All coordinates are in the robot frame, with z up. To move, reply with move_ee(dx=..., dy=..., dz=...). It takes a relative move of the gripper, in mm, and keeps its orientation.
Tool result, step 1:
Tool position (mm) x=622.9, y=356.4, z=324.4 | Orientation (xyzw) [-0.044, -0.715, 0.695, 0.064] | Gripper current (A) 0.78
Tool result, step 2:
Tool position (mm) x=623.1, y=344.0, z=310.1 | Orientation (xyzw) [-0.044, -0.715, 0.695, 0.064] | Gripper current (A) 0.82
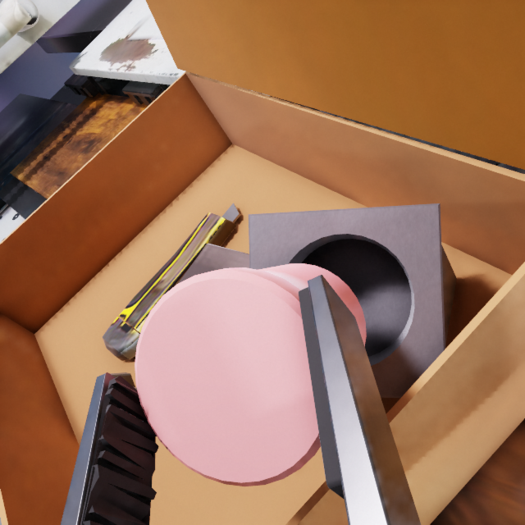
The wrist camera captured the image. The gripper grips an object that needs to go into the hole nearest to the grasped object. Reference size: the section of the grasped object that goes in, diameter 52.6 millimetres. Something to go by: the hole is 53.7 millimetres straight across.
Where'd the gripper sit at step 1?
x=622.9, y=356.4, z=324.4
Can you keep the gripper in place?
move_ee(dx=0.0, dy=0.0, dz=0.0)
